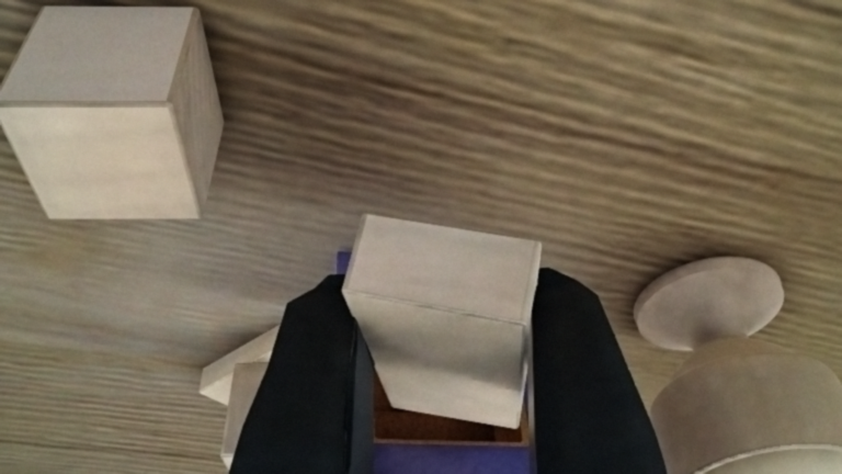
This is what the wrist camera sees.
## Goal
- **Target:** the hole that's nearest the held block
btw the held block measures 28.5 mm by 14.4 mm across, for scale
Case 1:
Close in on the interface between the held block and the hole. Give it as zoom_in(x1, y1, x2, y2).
zoom_in(290, 64, 700, 474)
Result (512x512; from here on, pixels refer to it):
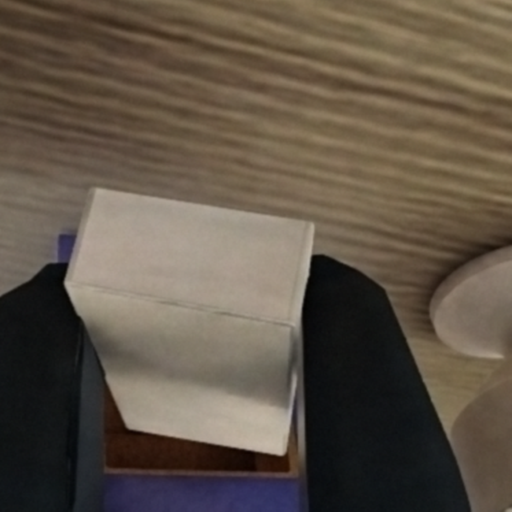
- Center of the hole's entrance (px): (195, 421)
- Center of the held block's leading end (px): (210, 404)
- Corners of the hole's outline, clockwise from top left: (104, 371), (278, 378), (291, 473), (103, 468)
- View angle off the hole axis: 31 degrees
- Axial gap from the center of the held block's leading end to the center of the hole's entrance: 10 mm
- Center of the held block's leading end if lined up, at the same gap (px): (204, 392)
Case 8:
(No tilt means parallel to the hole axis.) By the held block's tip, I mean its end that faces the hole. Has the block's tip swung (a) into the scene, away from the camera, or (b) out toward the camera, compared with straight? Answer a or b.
a
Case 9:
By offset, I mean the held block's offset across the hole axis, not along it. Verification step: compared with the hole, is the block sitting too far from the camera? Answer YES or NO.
NO
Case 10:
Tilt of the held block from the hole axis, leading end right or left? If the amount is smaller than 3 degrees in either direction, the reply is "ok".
Right
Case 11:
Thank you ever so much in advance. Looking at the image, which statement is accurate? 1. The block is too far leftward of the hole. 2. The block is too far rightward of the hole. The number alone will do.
2
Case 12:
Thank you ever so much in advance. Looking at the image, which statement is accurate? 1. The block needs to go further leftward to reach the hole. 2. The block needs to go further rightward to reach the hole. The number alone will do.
1
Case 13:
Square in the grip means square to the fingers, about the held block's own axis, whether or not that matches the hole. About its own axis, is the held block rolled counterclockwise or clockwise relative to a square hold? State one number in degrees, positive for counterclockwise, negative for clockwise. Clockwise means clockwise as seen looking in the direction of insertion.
-12
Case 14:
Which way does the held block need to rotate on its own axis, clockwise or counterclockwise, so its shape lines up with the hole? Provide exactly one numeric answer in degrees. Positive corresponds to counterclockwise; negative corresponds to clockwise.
+14
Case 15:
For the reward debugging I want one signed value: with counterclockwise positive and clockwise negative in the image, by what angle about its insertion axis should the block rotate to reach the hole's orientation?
14°
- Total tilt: 18 degrees
